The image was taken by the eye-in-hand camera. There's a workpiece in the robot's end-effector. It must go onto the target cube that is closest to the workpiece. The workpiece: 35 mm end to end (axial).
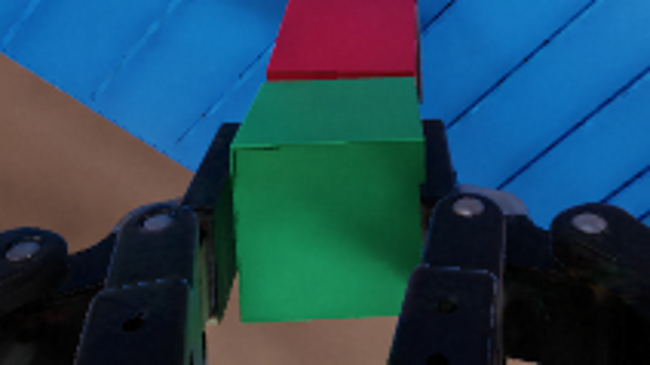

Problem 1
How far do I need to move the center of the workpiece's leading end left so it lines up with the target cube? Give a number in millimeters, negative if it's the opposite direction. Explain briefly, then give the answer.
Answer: Leading end at (341, 150), target cube at (343, 131)
Gap along the axis ≈ 6.9 mm
Pushed straight on, it lands at (344, 131)
Its miss has a component of 0.4 px right
Scale that way ≈ 4.12 px/mm
Offset = 0.4 / 4.12 = 0.1 mm
=> 0.1
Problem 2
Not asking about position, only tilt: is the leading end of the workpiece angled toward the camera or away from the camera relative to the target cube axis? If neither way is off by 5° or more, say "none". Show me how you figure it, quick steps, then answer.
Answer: If it were straight, the workpiece would be seen about 42° from end-on
It's seen about 25° from end-on
Its tail end leans 42 - 25 = 17° toward the camera, so its leading end points away from the camera
=> away
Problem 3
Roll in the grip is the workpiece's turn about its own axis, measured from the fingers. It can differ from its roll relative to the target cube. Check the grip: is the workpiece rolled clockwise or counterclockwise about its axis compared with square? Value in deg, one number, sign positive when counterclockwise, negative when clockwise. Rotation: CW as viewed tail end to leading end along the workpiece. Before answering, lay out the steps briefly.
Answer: Across its leading end, its midline runs from (265, 153) to (416, 148)
Square in the fingers, that would run from (266, 155) to (416, 146)
So it's rolled about 1° clockwise
=> -1
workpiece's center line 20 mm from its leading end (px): (336, 192)
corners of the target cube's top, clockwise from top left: (264, 71), (416, 71), (416, 186), (276, 187)
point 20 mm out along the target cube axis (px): (335, 192)
